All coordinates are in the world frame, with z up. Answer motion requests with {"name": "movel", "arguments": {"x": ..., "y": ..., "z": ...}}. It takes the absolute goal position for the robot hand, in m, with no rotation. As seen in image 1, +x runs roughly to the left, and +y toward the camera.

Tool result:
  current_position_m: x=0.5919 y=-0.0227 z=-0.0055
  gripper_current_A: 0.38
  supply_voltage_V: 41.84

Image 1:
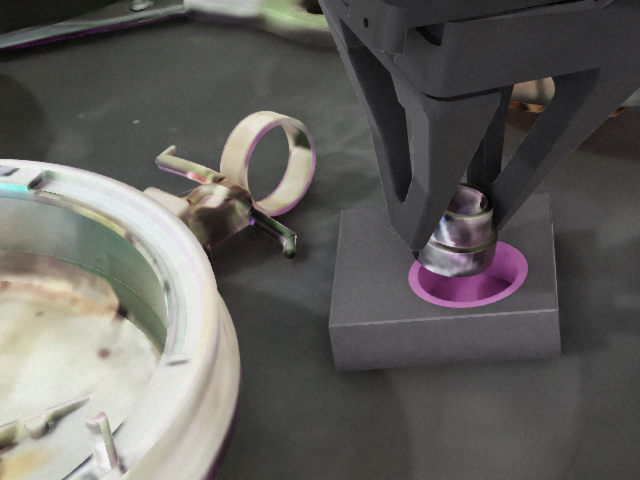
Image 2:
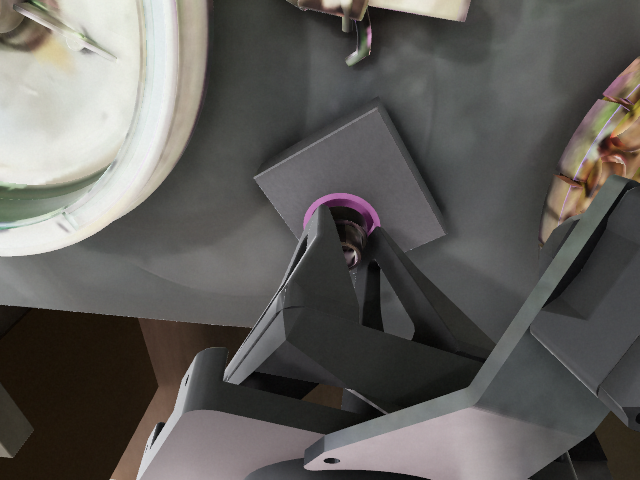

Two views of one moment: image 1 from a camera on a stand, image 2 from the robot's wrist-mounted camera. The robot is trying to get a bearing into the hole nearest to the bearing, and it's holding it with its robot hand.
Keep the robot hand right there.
{"name": "movel", "arguments": {"x": 0.5919, "y": -0.0227, "z": -0.0055}}
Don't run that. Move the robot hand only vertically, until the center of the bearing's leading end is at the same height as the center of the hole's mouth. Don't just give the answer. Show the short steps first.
Now at x=0.5919 y=-0.0227 z=-0.0055
Move by x=0.0000 y=0.0000 z=-0.0062
x: 0.5919 + 0.0000 = 0.5919
y: -0.0227 + 0.0000 = -0.0227
z: -0.0055 - 0.0062 = -0.0117
Answer: {"name": "movel", "arguments": {"x": 0.5919, "y": -0.0227, "z": -0.0117}}
